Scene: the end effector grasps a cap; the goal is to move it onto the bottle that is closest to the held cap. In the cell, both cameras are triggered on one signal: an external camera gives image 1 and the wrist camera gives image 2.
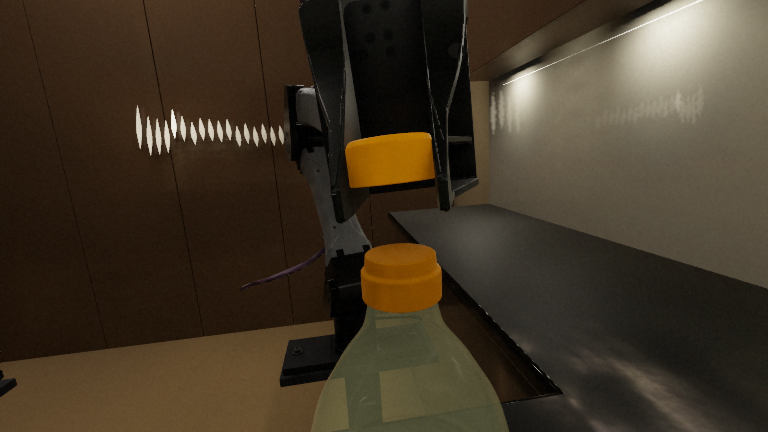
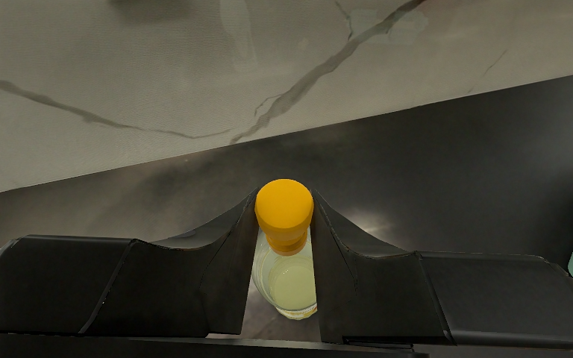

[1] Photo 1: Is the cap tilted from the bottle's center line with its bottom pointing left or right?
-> right

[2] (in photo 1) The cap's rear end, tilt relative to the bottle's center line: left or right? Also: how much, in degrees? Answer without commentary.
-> 3° left

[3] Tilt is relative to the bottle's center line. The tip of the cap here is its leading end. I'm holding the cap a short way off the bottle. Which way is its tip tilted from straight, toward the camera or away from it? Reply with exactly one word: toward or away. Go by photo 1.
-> toward

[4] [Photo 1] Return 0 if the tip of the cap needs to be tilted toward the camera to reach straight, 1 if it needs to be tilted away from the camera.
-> 1

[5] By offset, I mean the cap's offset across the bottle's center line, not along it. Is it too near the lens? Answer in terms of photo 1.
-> No

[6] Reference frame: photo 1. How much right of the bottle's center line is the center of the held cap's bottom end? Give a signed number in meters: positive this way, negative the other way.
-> -0.0009

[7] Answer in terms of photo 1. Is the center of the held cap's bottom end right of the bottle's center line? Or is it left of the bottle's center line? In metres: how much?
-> 0.0009 m left
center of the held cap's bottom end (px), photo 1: (393, 182)
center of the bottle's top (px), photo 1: (399, 252)
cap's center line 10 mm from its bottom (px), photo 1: (390, 155)
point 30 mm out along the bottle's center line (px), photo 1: (395, 173)
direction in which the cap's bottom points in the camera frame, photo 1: [0.12, 0.98, 0.13]
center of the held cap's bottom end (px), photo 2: (284, 214)
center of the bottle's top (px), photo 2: (285, 227)
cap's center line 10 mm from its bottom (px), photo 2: (284, 206)
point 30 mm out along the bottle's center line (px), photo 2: (282, 206)
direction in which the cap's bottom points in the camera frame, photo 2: [0.01, 0.55, 0.84]
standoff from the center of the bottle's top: 0.0264 m
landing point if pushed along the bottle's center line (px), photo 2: (287, 231)
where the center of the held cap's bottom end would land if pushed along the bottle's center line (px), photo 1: (397, 249)

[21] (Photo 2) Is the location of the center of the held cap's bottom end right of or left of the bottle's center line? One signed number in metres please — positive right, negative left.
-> 0.0006

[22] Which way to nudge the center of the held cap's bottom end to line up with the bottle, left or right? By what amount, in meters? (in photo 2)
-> 0.0006 m left
